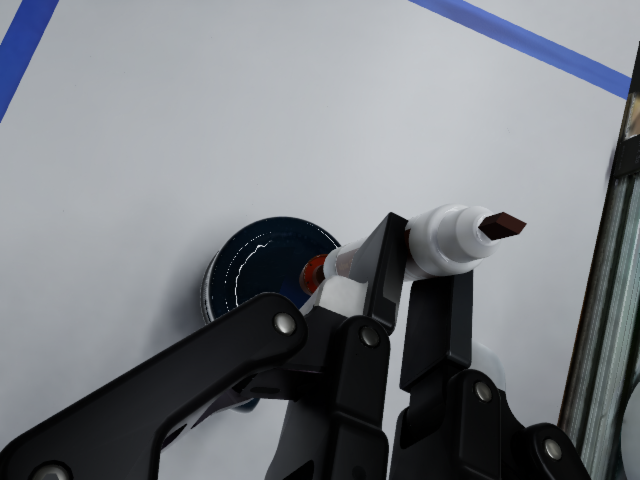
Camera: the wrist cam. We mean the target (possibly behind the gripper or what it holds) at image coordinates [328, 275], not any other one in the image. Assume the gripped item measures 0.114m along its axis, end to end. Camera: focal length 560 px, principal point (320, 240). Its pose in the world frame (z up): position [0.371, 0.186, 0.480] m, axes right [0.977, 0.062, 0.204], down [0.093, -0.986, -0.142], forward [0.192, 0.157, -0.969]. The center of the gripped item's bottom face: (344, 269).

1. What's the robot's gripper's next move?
Swing the gripped item's back end 3 deg to the left, pivoting on its leading end. Move the gripped item 4.4 mm to the left and 1.6 mm toward the bottom of the picture. Then slide it straight on.

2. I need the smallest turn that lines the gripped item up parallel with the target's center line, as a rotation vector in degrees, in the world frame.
[0, -3, 0]

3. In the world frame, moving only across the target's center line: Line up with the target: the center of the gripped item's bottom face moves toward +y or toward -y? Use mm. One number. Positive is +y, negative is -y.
-1.9

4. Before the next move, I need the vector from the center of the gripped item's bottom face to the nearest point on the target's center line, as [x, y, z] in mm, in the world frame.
[-4.3, -1.9, 0.0]

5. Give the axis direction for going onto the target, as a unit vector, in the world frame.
[0.00, 0.00, -1.00]

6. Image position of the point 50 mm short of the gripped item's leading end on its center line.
(393, 255)

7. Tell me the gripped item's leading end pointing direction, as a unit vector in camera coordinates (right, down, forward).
[-0.26, 0.13, 0.96]

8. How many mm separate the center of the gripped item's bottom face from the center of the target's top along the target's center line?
Unclear when looking along the axis: probably 0 to 20 mm. A look from the side would settle it.

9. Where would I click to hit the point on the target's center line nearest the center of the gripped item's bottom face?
(334, 273)

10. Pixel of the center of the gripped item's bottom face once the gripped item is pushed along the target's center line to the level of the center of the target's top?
(338, 271)
